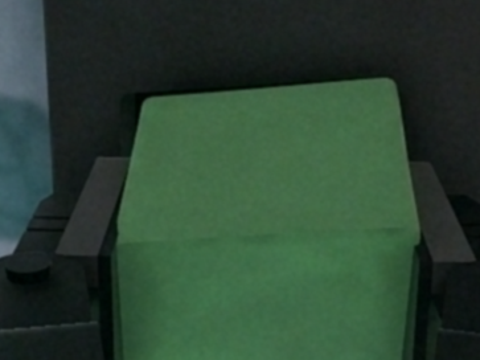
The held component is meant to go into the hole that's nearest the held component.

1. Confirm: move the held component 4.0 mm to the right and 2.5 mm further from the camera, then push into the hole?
Not yet. That move goes the wrong way. Swing the held component's tail end 5.8° nearer to the camera, pivoting on its leading end. Move the held component 4.0 mm to the left and 2.5 mm further from the camera. Then guide it straight in.
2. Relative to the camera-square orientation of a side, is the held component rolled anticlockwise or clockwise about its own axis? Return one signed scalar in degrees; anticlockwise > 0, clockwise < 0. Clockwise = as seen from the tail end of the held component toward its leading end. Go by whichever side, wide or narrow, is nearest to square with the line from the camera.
-1.1
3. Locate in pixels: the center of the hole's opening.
[241, 189]
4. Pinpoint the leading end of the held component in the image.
[267, 183]
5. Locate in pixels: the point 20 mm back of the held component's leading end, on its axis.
[268, 259]
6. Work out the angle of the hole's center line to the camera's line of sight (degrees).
26.4
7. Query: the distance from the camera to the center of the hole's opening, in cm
17.1 cm
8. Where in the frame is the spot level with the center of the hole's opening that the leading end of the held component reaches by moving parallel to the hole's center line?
[266, 175]
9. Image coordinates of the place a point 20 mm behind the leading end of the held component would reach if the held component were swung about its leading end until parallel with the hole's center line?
[269, 246]
